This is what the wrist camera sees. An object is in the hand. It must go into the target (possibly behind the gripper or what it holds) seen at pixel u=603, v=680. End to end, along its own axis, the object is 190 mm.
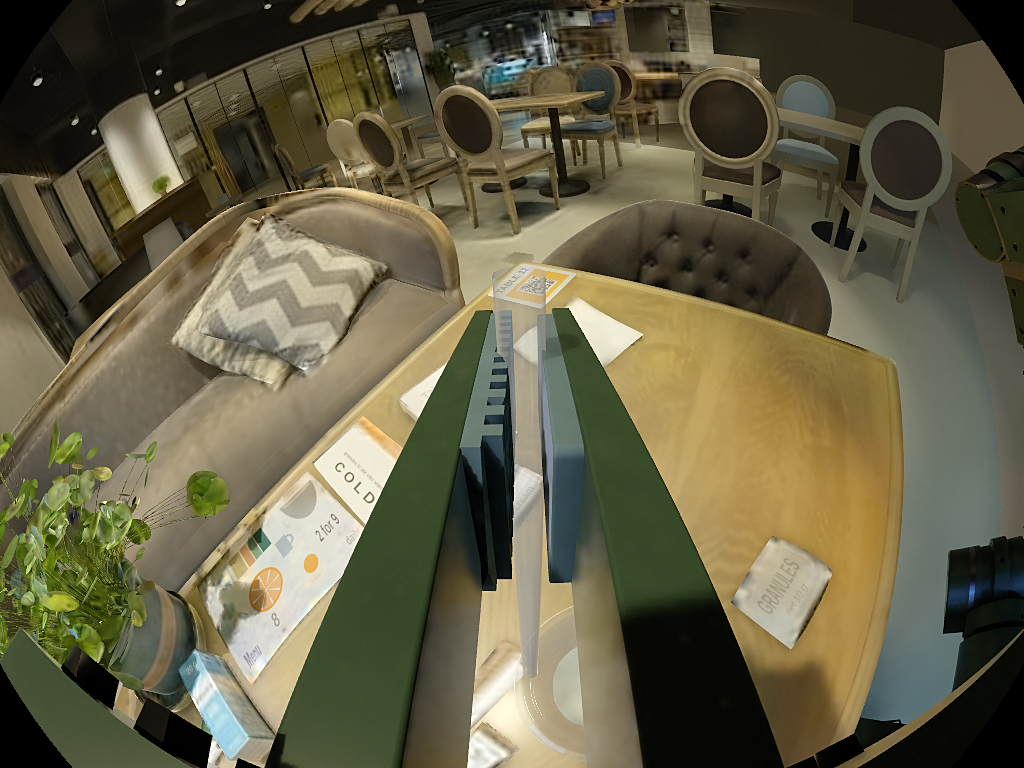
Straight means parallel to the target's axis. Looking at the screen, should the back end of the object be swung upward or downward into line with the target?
downward
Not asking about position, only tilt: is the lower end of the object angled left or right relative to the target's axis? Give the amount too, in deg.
left, 8°
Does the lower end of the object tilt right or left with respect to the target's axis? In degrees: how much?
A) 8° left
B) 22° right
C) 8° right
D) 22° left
A
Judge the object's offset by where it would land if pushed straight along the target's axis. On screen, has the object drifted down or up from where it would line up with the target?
Up
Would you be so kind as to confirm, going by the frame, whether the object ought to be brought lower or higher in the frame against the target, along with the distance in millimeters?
Lower, 6.8 mm
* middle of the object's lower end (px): [530, 671]
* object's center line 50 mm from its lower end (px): [529, 642]
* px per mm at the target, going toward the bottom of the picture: 1.8
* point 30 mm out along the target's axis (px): [605, 677]
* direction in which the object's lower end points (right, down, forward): [0.04, 0.82, 0.57]
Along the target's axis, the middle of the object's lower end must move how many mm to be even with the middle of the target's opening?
Unclear when looking along the axis: roughly 0 to 22 mm. A look from the side would settle it.
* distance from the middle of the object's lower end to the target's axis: 36.0 mm
